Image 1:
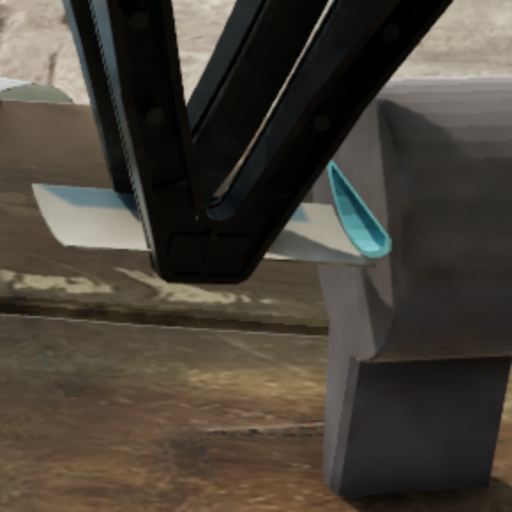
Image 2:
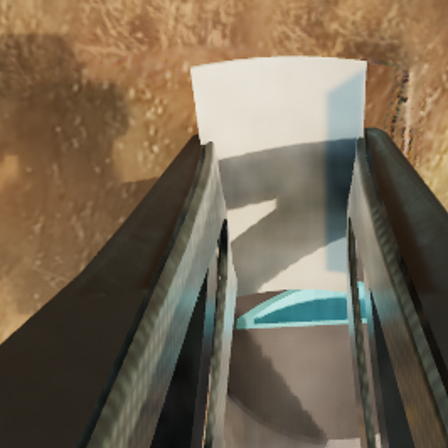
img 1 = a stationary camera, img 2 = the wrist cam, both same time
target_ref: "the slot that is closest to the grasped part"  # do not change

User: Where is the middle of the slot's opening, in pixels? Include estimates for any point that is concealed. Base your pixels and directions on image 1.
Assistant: [356, 220]
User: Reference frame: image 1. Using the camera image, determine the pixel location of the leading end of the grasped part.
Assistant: [352, 239]
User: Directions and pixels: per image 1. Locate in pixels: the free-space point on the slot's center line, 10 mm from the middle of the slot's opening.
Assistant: [296, 222]
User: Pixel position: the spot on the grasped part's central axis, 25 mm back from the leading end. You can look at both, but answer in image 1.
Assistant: [202, 229]
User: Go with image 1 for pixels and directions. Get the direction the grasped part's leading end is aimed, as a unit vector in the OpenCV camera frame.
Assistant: [0.94, 0.07, 0.32]
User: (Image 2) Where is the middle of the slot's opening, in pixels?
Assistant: [335, 301]
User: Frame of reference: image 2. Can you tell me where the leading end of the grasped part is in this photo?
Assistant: [289, 292]
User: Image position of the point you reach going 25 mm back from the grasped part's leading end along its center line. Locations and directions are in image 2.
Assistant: [284, 192]
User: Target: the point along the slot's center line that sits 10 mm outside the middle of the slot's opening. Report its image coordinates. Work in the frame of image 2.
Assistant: [335, 259]
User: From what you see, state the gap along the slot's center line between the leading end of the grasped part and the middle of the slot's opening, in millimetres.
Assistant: 3.2 mm
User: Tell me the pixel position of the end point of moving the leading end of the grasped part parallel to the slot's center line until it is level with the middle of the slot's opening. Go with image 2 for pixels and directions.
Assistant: [289, 305]
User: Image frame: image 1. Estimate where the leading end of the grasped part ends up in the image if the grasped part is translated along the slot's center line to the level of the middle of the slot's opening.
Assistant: [371, 239]
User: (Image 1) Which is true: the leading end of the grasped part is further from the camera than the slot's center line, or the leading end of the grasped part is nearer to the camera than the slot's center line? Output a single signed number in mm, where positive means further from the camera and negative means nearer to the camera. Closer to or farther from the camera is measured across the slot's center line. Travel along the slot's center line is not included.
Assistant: -7.2
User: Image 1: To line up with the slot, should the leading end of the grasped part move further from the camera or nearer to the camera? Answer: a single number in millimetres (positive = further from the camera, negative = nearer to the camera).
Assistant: 7.2
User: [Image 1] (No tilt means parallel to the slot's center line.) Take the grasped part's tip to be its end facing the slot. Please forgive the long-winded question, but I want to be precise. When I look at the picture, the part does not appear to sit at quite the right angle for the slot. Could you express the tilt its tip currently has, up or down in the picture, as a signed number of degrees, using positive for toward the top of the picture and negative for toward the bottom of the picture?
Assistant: -6°
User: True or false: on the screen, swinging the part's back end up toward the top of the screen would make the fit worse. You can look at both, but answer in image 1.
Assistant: True
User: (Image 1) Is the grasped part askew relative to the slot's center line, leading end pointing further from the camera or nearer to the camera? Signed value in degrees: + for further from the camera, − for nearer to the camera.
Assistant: 3
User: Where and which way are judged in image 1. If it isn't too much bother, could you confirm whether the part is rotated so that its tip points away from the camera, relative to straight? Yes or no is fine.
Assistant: Yes
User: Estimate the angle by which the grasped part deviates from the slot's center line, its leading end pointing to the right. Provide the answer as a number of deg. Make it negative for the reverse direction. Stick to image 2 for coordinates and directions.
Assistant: 0
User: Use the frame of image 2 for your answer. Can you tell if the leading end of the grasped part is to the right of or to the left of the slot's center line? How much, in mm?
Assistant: Left, 7.8 mm
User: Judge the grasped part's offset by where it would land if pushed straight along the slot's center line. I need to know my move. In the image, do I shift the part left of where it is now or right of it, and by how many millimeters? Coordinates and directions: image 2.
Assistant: Right of it, 7.8 mm
